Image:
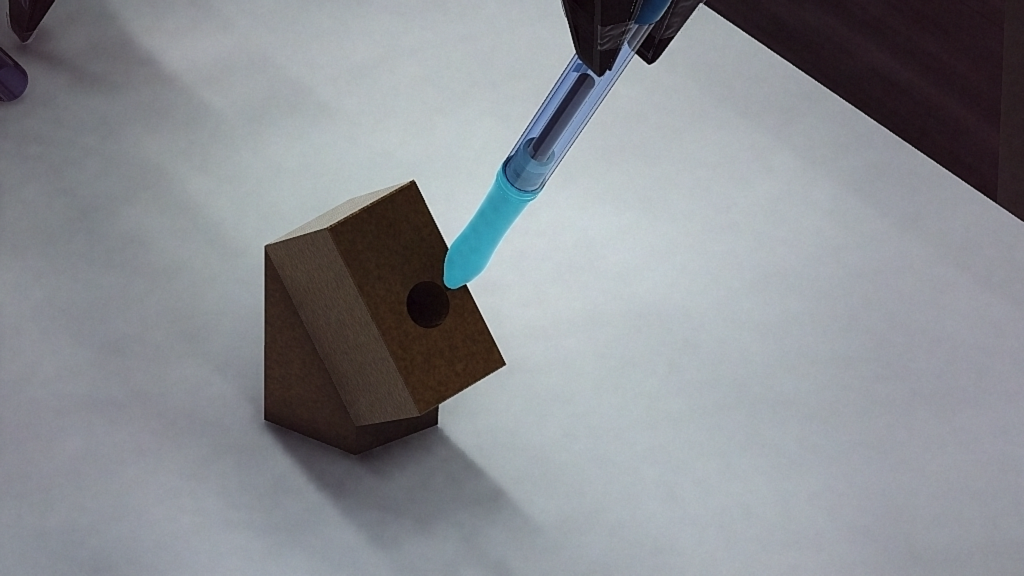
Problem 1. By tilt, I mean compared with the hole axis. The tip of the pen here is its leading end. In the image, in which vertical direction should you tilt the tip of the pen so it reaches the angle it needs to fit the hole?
Up

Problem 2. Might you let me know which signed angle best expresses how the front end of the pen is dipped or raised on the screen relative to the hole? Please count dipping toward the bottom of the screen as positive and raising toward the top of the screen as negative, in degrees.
+23°

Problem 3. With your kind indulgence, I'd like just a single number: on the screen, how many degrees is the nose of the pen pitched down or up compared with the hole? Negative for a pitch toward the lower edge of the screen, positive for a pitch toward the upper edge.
-23°

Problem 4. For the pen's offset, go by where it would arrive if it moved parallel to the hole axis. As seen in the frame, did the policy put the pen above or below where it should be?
Above

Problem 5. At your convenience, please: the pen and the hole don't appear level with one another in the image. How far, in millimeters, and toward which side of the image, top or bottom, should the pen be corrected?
Toward the bottom, 2.1 mm

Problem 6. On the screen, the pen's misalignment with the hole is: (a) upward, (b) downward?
(a) upward
